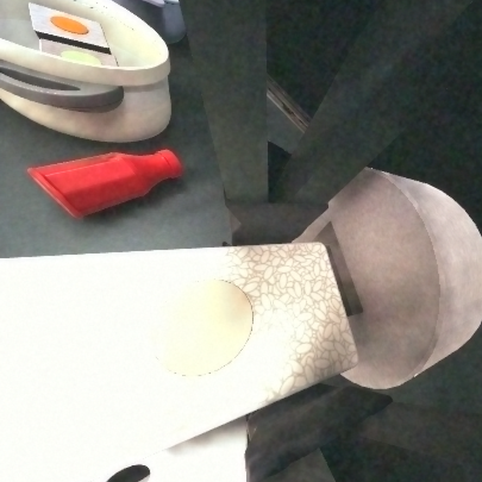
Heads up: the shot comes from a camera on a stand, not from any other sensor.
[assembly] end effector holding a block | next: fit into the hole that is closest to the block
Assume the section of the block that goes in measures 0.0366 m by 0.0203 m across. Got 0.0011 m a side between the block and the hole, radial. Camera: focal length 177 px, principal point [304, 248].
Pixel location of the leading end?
[326, 301]

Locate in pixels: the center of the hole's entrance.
[330, 271]

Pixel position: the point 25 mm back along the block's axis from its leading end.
[251, 316]

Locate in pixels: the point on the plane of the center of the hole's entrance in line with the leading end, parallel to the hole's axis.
[351, 296]

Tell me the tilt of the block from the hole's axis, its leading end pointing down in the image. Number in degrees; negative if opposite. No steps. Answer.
-0.8

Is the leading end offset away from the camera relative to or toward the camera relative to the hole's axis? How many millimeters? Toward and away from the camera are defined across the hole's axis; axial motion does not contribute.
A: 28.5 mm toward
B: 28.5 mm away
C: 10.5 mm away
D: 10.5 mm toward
D

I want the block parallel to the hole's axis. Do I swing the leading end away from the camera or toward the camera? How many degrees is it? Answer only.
Away, 4.8°

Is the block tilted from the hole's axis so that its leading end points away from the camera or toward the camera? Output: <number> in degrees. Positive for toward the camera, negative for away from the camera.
4.8

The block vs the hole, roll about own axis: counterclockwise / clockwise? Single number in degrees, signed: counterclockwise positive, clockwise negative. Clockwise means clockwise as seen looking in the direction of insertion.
-1.4

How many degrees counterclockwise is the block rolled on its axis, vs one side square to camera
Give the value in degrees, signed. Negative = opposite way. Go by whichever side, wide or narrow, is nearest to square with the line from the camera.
5.4

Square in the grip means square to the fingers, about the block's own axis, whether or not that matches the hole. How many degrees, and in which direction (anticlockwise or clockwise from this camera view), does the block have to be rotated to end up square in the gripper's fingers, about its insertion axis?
2.4°, anticlockwise

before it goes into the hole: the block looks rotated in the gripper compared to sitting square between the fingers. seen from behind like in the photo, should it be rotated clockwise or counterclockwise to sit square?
counterclockwise
